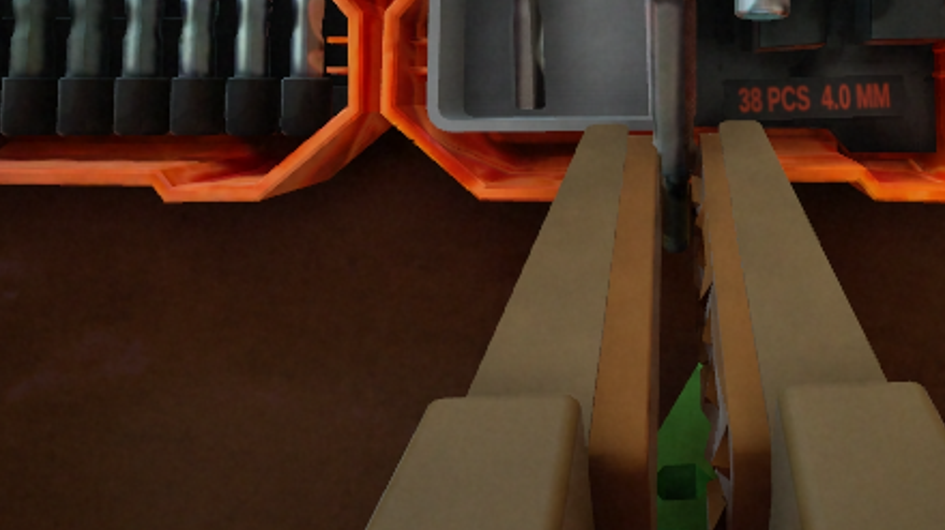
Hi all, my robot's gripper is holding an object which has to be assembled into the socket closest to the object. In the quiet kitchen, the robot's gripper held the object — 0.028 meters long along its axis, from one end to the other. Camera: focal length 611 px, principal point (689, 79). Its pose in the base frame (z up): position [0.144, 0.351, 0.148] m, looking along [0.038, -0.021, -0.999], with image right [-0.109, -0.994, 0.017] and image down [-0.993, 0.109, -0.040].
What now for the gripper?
Tilt the object's tail end 26° away from the viewer, pivoting on its leading end. Move the object 8.5 mm toward the viewer. Then guide it straight in.
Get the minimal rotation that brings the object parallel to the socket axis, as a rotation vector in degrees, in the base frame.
[2, 26, 1]
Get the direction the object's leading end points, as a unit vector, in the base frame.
[-0.89, 0.08, -0.44]
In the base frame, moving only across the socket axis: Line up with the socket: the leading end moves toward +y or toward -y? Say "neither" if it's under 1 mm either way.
neither
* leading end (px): (675, 246)
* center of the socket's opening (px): (680, 481)
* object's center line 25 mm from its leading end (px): (671, 22)
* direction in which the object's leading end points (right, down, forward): [0.01, 0.92, 0.40]
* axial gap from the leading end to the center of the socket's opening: 19.2 mm
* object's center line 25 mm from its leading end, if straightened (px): (666, 12)
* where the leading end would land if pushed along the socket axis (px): (682, 431)
